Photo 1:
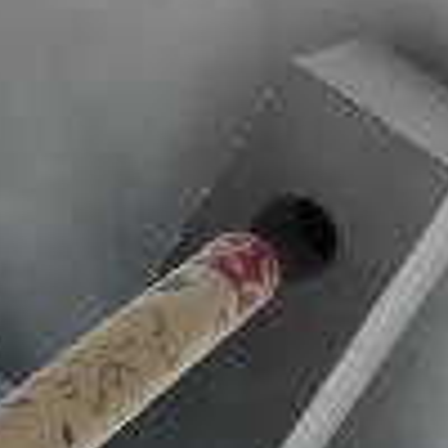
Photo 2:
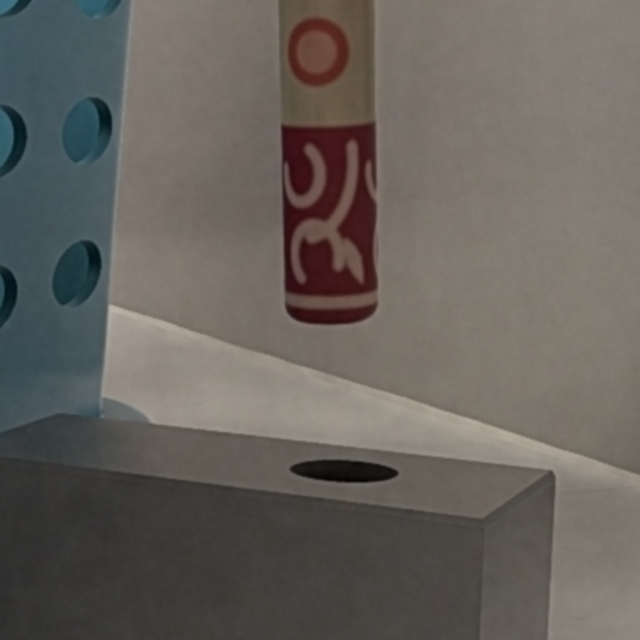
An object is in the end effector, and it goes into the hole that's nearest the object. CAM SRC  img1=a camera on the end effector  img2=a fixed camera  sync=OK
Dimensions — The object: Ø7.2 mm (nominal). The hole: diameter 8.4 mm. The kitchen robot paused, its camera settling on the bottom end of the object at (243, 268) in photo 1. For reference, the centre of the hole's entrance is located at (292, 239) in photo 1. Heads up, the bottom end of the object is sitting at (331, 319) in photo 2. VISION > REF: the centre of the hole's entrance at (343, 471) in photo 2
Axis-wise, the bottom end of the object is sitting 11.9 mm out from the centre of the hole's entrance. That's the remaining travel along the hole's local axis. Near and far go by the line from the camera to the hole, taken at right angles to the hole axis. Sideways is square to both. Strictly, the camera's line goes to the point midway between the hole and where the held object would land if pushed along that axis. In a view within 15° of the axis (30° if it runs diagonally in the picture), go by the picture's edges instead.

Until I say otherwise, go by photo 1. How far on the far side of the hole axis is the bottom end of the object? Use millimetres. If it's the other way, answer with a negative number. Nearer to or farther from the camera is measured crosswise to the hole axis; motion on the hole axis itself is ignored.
+1.7
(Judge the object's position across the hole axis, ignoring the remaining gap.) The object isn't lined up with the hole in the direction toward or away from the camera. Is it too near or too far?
Too far
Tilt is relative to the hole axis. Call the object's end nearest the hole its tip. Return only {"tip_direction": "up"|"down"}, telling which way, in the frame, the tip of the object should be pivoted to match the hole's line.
{"tip_direction": "down"}
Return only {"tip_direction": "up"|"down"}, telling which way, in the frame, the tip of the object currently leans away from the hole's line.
{"tip_direction": "up"}
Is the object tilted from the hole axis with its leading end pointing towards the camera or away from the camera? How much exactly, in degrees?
0 degrees
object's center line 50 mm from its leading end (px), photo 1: (79, 400)
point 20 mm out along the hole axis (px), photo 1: (231, 269)
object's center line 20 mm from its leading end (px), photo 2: (327, 63)
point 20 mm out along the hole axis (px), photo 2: (353, 218)
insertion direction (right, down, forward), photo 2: [-0.02, 0.99, 0.14]
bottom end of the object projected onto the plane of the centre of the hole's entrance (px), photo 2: (326, 467)
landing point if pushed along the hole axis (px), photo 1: (279, 250)
